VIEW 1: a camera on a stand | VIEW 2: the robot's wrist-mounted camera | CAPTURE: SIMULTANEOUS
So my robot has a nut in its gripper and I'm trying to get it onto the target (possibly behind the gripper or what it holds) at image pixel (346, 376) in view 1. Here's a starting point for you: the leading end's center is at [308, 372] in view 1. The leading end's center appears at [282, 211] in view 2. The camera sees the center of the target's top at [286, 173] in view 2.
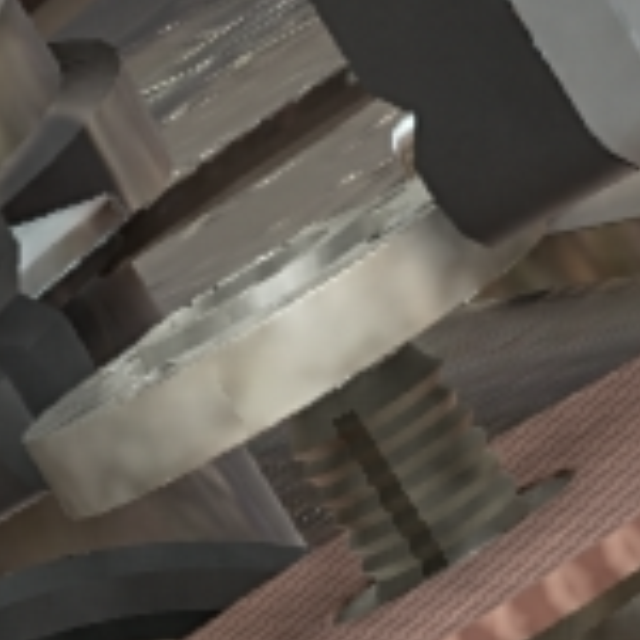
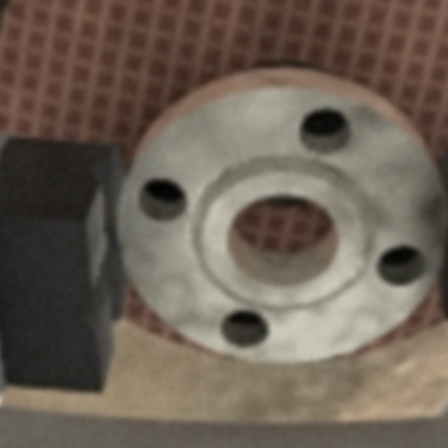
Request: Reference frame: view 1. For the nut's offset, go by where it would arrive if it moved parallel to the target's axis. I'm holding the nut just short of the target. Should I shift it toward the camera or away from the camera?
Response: I should shift it away from the camera.
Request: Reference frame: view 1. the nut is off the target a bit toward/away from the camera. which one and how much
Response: toward, 3 mm
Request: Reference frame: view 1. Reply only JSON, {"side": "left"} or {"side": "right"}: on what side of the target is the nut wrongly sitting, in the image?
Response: {"side": "left"}
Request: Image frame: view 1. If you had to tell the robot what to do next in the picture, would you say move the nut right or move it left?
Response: I'd say move it right.
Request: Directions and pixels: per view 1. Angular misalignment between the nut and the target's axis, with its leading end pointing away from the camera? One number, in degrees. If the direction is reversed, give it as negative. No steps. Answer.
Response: 0
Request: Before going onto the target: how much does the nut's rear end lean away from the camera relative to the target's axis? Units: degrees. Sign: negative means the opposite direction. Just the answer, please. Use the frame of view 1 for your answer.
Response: 0
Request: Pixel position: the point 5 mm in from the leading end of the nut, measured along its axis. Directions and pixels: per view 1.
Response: [259, 293]
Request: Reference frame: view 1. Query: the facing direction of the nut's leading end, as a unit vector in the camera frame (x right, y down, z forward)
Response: [0.53, 0.85, 0.08]
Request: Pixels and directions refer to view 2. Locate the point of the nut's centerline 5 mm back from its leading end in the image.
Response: [283, 236]
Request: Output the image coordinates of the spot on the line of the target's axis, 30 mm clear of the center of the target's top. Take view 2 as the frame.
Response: [288, 361]
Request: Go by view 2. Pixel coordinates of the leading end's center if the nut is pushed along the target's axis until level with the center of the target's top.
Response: [282, 203]
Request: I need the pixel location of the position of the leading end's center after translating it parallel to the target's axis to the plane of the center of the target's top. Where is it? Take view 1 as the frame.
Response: [323, 397]
